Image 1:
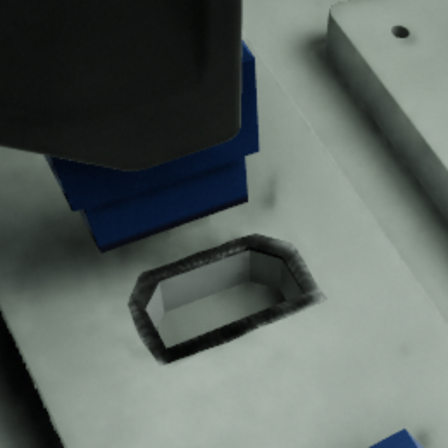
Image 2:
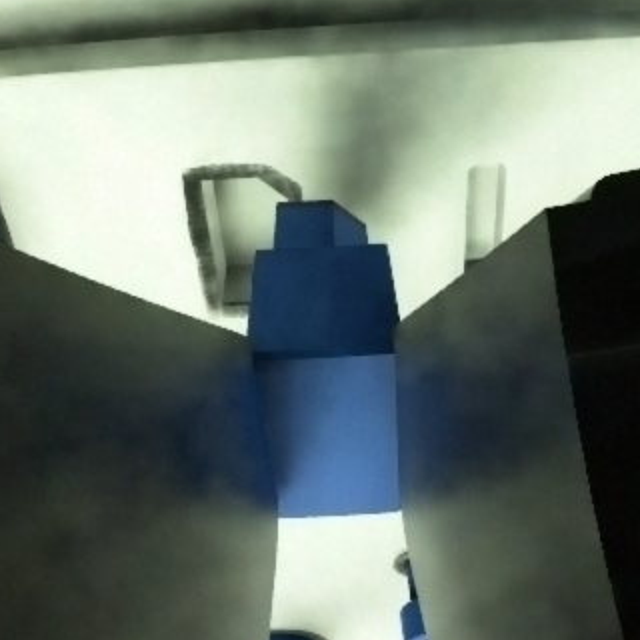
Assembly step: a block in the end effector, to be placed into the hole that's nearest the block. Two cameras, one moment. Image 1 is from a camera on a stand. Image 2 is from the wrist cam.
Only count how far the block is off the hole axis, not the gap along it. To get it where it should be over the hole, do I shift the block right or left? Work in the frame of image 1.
right
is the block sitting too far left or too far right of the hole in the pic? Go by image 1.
too far left
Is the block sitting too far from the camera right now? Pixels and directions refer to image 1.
Yes
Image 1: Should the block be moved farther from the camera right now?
No
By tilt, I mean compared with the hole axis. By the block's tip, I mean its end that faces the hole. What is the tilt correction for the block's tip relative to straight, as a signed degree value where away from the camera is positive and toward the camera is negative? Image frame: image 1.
-2°
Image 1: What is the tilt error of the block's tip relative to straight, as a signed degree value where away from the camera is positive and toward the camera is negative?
+2°
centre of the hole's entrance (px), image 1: (222, 290)
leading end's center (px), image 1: (162, 198)
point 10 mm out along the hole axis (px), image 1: (220, 246)
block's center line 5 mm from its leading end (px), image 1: (156, 173)
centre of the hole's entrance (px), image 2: (251, 245)
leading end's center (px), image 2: (325, 273)
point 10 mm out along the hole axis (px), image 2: (247, 297)
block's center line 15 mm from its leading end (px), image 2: (328, 365)
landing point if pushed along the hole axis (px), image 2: (322, 218)
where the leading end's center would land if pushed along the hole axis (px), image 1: (169, 249)
